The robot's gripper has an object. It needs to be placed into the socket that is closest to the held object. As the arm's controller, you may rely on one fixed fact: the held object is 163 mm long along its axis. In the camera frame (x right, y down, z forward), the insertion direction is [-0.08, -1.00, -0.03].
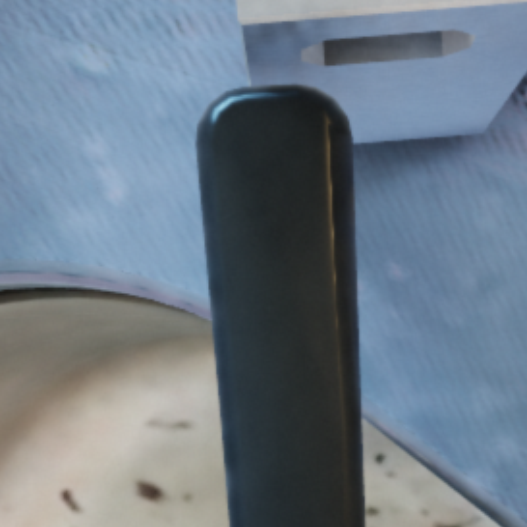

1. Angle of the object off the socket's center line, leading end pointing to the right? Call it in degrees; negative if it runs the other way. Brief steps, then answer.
Leading end at (269, 88)
30 mm back along its center line: (285, 352)
If it were straight, that would be at (289, 352)
The difference has a component of 4.9 px to the left
At about 8.72 px/mm, that's 4.9 / 8.72 = 0.6 mm
Its back end leans asin(0.6 / 30) = 1° that way, so its leading end points to the right
So: +1
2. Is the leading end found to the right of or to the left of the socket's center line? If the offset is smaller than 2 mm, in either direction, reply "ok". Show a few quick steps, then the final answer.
Leading end at (269, 88), socket at (387, 48)
Gap along the axis ≈ 3.0 mm
Pushed straight in, it lands at (267, 62)
Its miss has a component of 120.4 px to the left
Scale that way ≈ 8.87 px/mm
Offset = 120.4 / 8.87 = 13.6 mm
So: Left
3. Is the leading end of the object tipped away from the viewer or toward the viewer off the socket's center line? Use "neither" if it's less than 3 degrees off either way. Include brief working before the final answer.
If it were straight, the object would be seen about 78° from end-on
It's seen about 79° from end-on
Its back end leans 79 - 78 = 1° away from the viewer, so its leading end points toward the viewer
So: neither
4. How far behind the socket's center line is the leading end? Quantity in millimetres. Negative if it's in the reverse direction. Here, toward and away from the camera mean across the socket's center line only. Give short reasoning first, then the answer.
Leading end at (269, 88), socket at (387, 48)
Gap along the axis ≈ 3.0 mm
Pushed straight in, it lands at (267, 62)
Its miss has a component of 2.7 px away from the viewer
Scale that way ≈ 2.12 px/mm
Offset = 2.7 / 2.12 = 1.3 mm
So: +1.3
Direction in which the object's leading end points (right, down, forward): [-0.06, -1.00, -0.05]
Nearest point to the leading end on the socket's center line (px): (389, 75)
